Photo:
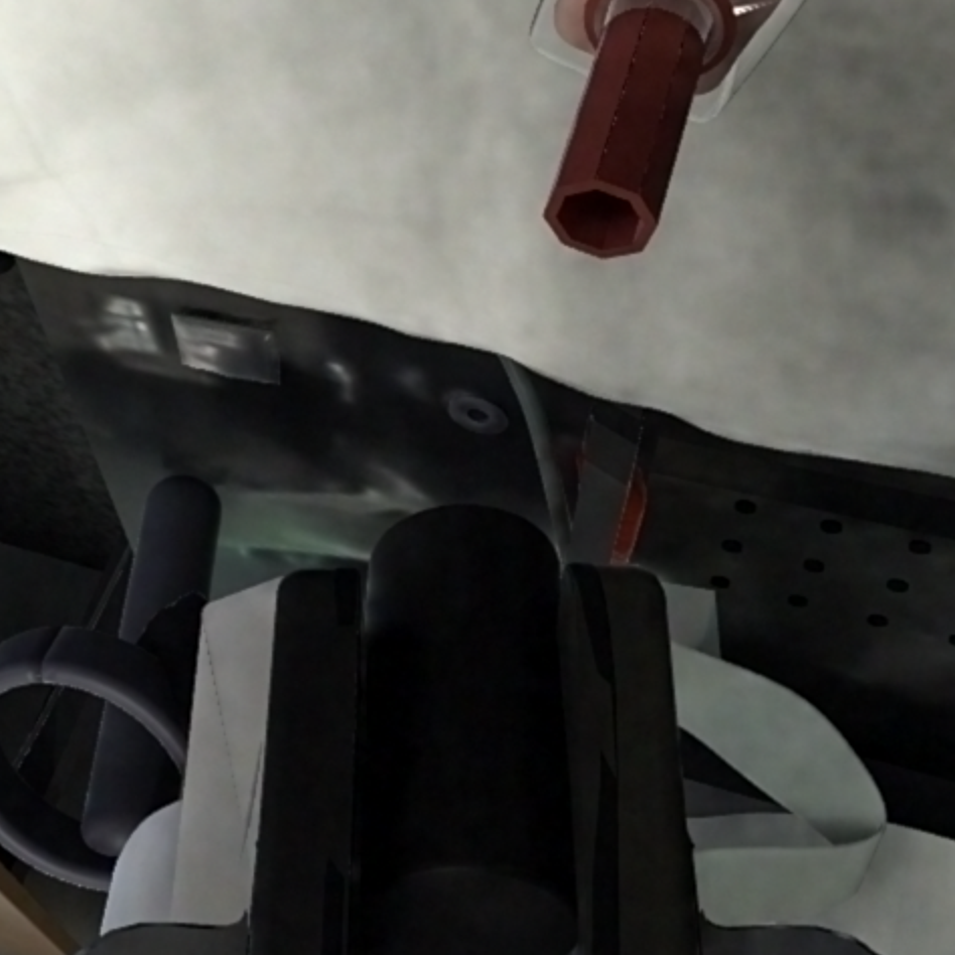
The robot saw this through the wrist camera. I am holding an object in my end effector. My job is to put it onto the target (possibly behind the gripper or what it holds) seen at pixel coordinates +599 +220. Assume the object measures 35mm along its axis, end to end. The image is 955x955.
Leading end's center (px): (463, 569)
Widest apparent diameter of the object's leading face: 191 px
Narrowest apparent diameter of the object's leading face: 129 px
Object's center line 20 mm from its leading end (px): (464, 757)
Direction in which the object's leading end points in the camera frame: [0.08, -0.69, 0.72]
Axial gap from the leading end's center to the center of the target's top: 51 mm
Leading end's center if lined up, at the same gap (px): (478, 619)
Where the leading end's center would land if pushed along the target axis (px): (593, 157)
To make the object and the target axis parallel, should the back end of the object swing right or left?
Left
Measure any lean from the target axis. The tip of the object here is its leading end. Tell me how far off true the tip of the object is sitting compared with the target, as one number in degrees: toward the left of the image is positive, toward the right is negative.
13°
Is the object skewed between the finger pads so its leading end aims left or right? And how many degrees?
1 degree right
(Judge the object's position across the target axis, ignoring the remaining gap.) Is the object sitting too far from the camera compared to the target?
No
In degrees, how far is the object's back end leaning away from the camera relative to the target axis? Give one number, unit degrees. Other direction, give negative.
-18
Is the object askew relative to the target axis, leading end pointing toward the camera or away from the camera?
Away
